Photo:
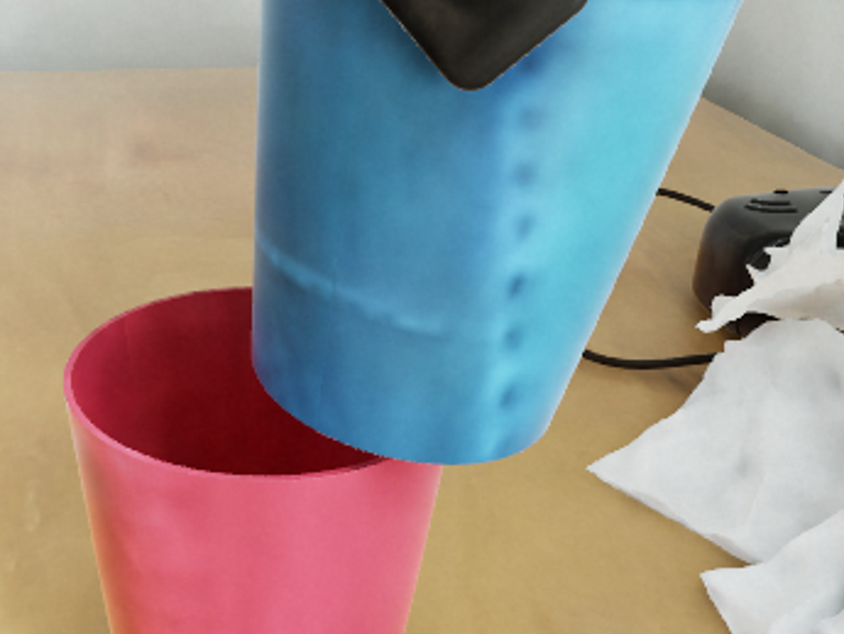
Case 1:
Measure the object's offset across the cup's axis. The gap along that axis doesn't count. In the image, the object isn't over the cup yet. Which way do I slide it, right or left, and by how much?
Left, 26.4 mm
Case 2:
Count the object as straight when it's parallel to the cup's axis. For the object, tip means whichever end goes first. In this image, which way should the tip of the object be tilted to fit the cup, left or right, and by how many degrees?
Right, 8 degrees
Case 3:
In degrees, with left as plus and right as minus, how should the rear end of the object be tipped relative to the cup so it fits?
+8°
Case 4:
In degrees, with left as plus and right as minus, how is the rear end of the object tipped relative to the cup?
-8°
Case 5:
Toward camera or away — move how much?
8.3 mm away from the camera.
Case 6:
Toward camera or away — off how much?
8.3 mm toward the camera.
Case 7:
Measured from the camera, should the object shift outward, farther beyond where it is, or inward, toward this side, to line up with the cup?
Outward
